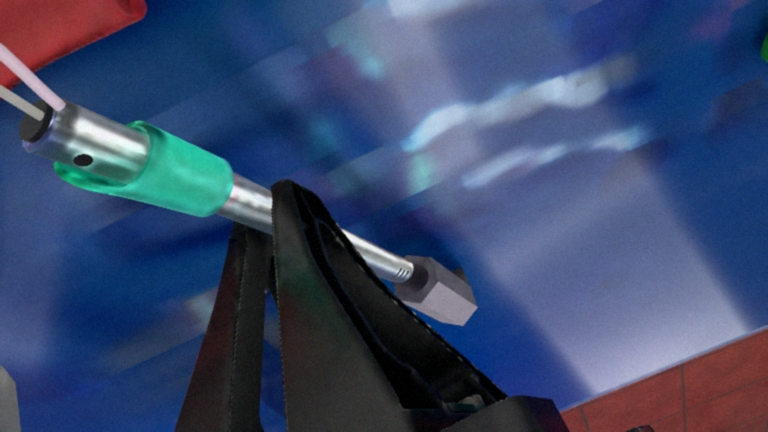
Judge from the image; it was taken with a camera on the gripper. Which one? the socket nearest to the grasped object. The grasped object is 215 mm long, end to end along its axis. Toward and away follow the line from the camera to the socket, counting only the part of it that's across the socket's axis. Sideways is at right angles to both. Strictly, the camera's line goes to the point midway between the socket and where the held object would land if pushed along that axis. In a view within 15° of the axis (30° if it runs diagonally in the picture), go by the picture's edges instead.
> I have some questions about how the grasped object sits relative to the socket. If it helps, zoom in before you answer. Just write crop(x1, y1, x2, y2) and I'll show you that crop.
crop(340, 230, 450, 340)
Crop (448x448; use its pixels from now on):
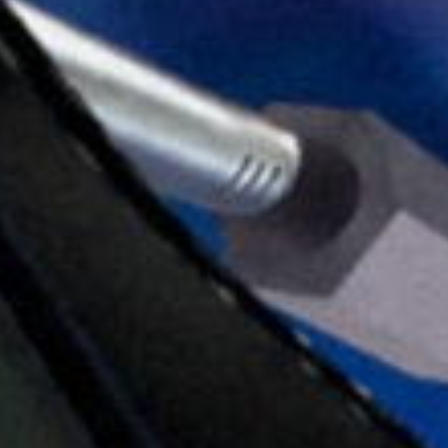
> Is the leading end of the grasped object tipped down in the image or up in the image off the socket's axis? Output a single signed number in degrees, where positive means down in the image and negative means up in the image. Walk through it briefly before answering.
Leading end at (254, 168)
20 mm back along its center line: (145, 123)
If it were straight, that would be at (149, 104)
The difference has a component of 18.0 px down in the image
At about 12.06 px/mm, that's 18.0 / 12.06 = 1.5 mm
Its rear end leans asin(1.5 / 20) = 4° that way, so its leading end points up in the image
Answer: -4
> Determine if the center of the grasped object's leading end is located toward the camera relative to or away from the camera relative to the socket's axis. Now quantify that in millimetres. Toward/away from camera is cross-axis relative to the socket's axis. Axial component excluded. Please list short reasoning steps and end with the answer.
Leading end at (254, 168), socket at (300, 197)
Gap along the axis ≈ 7.1 mm
Pushed straight in, it lands at (287, 188)
Its miss has a component of 15.7 px away from the camera
Scale that way ≈ 9.41 px/mm
Offset = 15.7 / 9.41 = 1.7 mm
Answer: away, 1.7 mm
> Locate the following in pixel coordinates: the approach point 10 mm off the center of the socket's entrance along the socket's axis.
(253, 169)
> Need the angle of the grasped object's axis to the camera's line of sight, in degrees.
29 degrees
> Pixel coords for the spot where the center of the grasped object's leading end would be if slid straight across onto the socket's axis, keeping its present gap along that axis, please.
(267, 177)
